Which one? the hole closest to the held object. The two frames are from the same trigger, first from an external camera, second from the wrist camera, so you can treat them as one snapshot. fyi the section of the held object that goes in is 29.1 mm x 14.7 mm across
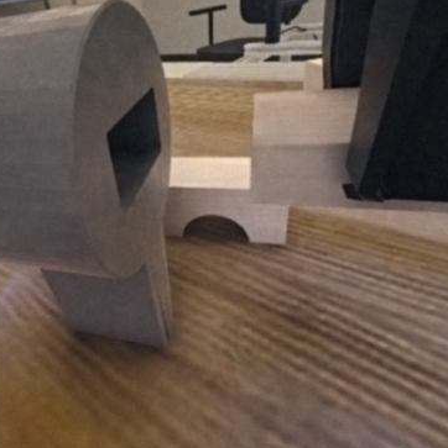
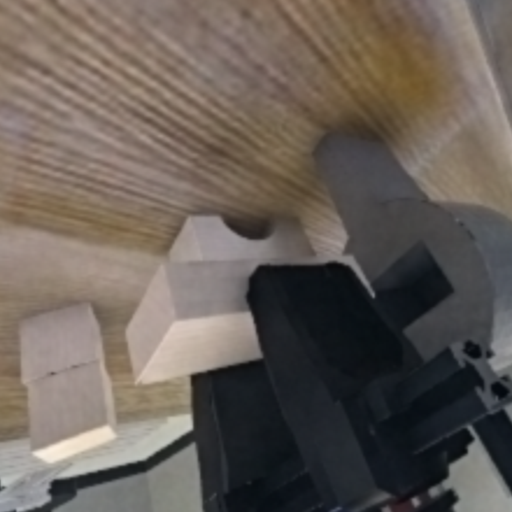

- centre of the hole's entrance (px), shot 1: x=140, y=144
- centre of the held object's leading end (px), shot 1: x=251, y=143
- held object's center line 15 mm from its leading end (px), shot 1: x=323, y=142
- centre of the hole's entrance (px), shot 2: x=403, y=291
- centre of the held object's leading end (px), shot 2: x=338, y=300
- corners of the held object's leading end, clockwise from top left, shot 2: x=352, y=253, x=376, y=295, x=324, y=345, x=305, y=305
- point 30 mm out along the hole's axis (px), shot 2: x=340, y=300
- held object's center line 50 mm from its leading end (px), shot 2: x=188, y=321
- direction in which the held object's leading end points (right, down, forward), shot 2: [0.77, 0.06, 0.63]
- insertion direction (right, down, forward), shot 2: [0.77, 0.06, 0.63]
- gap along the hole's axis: 26 mm
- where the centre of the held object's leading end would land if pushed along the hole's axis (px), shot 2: x=392, y=293
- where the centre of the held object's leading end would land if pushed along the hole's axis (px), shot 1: x=146, y=143
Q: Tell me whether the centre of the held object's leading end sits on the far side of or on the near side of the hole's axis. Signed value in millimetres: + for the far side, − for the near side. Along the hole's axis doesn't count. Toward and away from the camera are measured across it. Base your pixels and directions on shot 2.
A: 5
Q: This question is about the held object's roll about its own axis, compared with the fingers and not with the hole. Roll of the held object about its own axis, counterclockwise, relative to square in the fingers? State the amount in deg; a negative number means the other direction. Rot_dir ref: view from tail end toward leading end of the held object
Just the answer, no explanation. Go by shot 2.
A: 0.8
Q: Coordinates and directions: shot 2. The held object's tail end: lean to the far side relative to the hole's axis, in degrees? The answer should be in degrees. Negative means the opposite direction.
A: -0.2
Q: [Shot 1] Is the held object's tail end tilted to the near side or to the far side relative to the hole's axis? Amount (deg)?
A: near side, 0.2°
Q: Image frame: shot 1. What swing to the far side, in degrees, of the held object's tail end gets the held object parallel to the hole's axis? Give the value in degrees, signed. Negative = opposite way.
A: 0.2
